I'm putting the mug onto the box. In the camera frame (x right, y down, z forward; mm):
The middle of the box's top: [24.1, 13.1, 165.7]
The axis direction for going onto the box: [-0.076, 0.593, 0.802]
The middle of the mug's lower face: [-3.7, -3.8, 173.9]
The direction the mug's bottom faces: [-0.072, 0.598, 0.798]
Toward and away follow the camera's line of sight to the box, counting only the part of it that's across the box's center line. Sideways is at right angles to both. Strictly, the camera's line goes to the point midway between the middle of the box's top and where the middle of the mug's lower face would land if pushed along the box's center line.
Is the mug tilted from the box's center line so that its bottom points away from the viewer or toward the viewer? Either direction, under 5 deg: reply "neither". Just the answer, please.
neither
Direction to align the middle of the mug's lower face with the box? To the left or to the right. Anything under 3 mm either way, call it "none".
Right
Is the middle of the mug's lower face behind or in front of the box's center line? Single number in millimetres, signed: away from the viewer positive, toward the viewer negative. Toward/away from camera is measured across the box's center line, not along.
12.3
